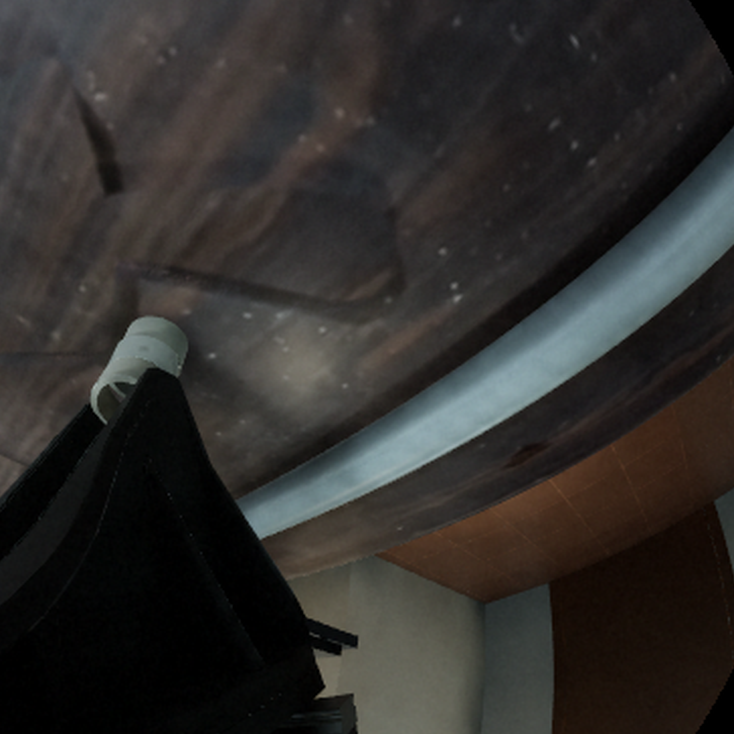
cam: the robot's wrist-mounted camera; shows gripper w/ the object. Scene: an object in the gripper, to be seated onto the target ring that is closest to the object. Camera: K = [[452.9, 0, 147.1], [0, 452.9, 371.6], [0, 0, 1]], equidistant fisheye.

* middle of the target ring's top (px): (137, 381)
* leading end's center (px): (136, 387)
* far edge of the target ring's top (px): (130, 401)
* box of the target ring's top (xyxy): [105, 356, 171, 404]
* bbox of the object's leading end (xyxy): [103, 356, 171, 415]
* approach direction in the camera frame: [0.28, -0.70, 0.66]
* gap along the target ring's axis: 3.8 mm
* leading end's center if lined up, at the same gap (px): (134, 390)
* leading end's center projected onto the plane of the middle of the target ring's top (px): (140, 378)
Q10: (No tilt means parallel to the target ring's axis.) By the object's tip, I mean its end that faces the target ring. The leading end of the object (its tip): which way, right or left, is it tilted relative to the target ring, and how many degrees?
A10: Right, 4°
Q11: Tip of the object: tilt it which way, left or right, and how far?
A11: 4° to the left
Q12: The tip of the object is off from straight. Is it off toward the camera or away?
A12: away
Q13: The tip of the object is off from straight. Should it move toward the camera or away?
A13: toward
